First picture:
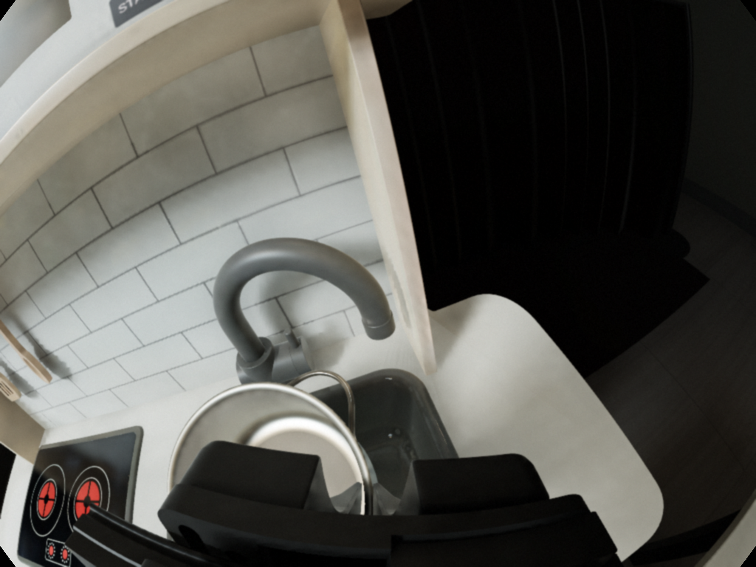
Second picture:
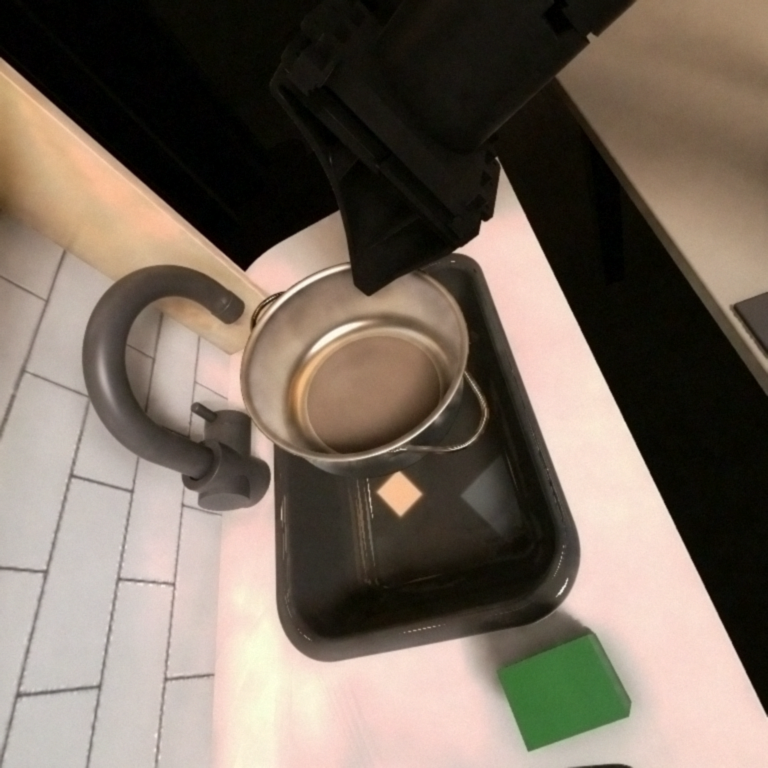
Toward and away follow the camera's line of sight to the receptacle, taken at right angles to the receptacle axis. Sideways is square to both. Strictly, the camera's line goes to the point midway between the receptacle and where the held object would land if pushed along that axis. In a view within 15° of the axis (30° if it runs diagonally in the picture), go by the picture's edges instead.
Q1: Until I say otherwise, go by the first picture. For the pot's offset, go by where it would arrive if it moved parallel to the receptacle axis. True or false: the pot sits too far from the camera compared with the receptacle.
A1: False

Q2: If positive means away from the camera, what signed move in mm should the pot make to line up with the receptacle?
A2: +13.5 mm

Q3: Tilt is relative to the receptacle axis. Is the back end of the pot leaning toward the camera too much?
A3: Yes

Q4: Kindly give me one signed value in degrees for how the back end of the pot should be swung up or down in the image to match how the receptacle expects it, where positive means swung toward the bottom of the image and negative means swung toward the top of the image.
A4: -13°

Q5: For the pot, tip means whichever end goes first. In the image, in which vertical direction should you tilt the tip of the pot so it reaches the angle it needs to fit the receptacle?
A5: Down
